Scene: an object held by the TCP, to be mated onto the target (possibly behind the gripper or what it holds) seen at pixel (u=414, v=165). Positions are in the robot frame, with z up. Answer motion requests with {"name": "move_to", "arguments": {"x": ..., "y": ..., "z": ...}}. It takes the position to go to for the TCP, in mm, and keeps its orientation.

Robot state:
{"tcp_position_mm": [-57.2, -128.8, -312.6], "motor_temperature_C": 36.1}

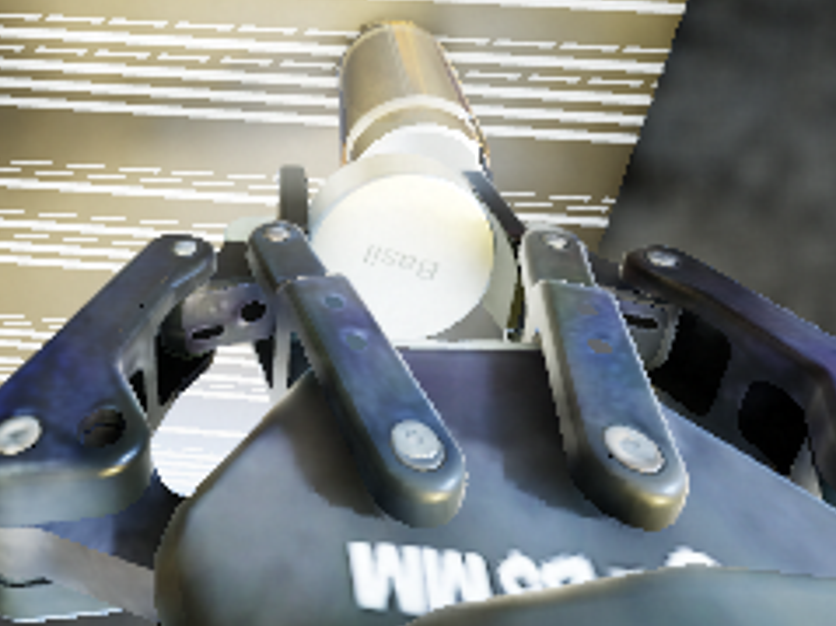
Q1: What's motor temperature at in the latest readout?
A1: 36.1 C
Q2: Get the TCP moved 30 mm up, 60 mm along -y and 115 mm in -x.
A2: {"name": "move_to", "arguments": {"x": -172.2, "y": -188.8, "z": -282.6}}
